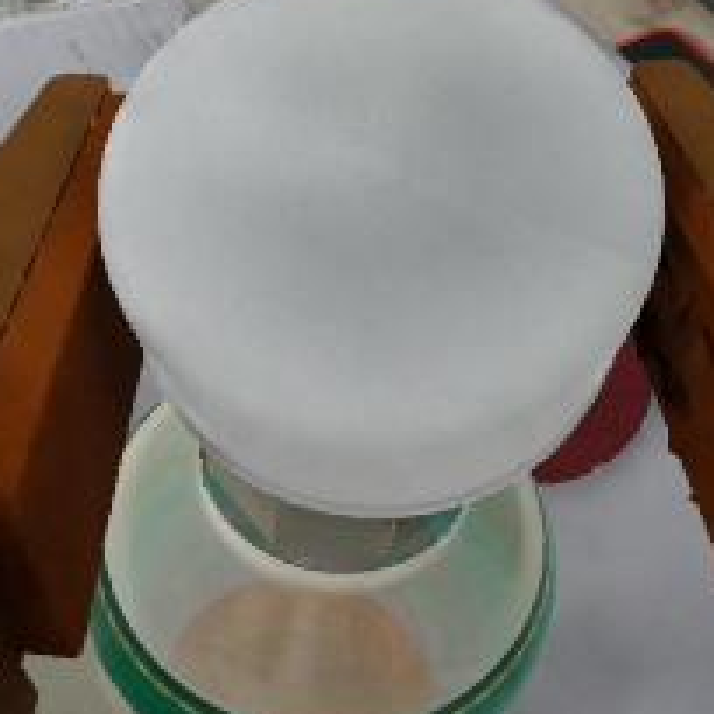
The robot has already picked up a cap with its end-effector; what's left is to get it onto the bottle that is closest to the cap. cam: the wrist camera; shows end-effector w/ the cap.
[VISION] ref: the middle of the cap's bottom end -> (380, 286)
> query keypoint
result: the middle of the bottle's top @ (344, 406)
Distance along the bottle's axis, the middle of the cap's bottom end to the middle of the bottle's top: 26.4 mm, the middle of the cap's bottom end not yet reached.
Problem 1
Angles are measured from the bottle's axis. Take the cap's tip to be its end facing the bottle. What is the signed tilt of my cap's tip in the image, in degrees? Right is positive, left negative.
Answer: 4°
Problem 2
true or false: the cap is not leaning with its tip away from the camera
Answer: false
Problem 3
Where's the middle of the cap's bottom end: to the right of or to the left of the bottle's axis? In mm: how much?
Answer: right, 1.0 mm
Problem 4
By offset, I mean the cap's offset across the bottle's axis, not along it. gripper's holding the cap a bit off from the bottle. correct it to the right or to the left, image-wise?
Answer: to the left
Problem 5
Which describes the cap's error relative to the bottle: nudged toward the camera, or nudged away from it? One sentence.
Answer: It's nudged toward the camera.
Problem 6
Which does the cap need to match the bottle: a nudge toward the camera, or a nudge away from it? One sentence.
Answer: It needs a nudge away from the camera.
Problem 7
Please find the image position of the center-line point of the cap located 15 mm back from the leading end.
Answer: (381, 171)
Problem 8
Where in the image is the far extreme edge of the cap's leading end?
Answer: (410, 93)
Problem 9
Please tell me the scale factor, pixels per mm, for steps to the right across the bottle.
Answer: 11.5
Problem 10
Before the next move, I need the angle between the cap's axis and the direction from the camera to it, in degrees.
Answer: 23 degrees
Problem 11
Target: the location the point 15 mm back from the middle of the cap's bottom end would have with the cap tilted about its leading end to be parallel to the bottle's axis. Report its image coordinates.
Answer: (409, 128)
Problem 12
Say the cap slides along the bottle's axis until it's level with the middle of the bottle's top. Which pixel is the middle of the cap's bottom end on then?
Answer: (348, 450)
